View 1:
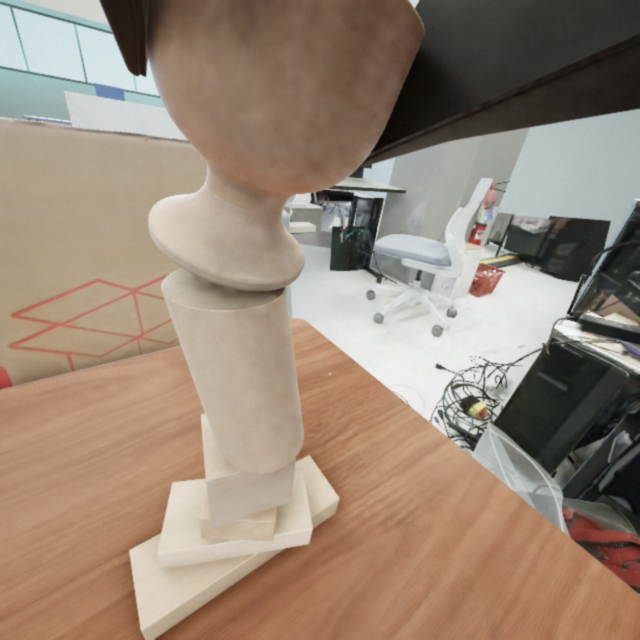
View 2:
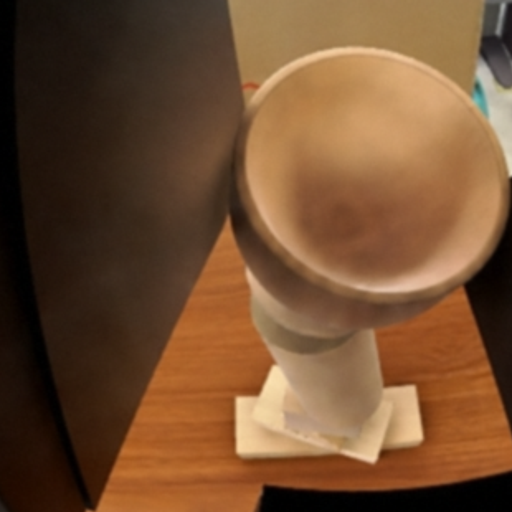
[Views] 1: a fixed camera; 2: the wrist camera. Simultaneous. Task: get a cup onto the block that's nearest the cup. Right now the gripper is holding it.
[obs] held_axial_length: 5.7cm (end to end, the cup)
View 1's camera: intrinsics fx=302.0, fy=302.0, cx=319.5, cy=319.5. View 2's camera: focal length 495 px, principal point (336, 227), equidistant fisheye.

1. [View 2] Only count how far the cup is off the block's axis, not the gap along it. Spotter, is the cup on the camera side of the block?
No
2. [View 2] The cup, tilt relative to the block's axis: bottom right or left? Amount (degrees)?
9 deg left
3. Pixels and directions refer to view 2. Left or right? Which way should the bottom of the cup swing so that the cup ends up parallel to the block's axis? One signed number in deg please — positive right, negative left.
+9
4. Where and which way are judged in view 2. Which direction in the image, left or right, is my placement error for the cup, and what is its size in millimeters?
Right, 4.4 mm
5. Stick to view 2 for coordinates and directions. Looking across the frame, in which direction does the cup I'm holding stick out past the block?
To the right.
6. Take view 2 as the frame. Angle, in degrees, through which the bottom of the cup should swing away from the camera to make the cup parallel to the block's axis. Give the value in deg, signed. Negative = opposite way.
-17
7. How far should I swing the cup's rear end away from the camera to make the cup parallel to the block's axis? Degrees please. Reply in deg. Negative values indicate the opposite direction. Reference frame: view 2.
+17
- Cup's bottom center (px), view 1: (232, 245)
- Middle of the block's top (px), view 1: (227, 282)
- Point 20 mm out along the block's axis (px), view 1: (224, 203)
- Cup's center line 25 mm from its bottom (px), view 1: (257, 154)
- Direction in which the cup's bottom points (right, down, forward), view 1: [-0.41, 0.71, 0.58]
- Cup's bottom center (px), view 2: (323, 260)
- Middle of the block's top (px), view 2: (308, 300)
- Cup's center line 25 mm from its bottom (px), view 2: (342, 229)
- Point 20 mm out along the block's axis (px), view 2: (305, 260)
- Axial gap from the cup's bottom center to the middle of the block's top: 7.4 mm
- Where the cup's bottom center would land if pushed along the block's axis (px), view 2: (323, 275)
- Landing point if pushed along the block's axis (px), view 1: (232, 270)
